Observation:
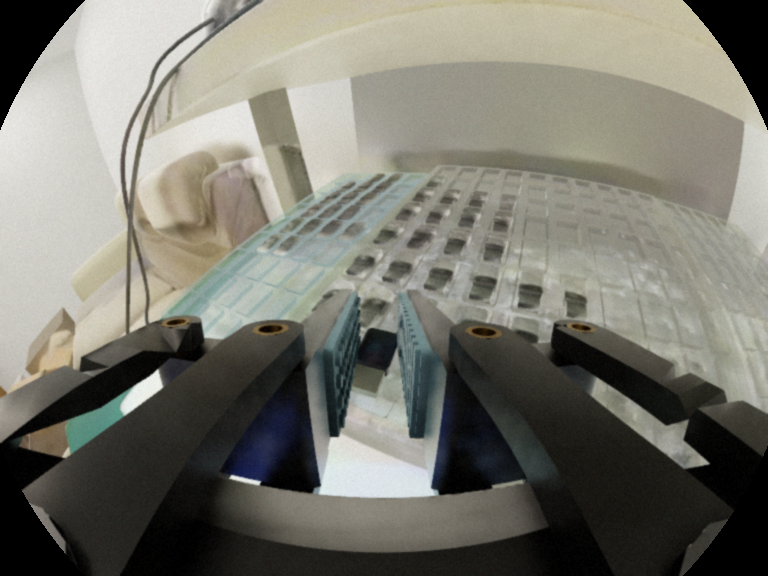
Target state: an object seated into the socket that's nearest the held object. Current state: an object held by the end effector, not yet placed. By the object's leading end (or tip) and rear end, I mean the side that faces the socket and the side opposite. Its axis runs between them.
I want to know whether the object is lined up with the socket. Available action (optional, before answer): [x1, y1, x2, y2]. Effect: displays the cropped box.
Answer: [280, 320, 420, 460]
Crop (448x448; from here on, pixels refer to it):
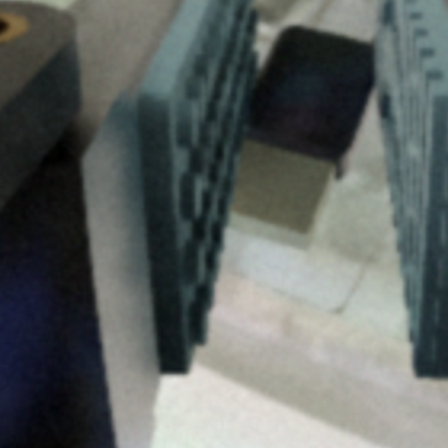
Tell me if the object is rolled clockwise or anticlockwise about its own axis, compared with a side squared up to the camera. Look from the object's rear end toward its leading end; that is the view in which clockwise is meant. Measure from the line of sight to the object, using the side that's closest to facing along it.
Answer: Clockwise
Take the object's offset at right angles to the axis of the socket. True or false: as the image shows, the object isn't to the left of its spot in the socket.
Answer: False
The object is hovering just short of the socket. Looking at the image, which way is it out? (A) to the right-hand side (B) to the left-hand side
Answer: B
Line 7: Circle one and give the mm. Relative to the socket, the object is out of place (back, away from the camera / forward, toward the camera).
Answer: Forward, toward the camera, 1.2 mm
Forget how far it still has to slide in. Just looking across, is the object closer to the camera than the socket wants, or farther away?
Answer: closer
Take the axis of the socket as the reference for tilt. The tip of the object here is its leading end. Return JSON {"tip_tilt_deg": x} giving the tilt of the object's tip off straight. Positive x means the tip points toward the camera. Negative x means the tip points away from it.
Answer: {"tip_tilt_deg": -4}
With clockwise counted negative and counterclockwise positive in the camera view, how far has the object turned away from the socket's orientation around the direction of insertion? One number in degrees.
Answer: +9°
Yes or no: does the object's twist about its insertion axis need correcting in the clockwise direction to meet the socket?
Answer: Yes
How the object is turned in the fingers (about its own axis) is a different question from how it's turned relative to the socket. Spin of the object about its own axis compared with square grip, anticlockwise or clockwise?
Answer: Clockwise
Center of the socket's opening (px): [331, 185]
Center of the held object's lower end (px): [299, 147]
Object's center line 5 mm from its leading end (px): [299, 125]
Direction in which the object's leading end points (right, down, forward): [-0.01, 0.75, 0.66]
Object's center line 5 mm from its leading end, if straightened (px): [292, 124]
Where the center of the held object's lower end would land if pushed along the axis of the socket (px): [317, 198]
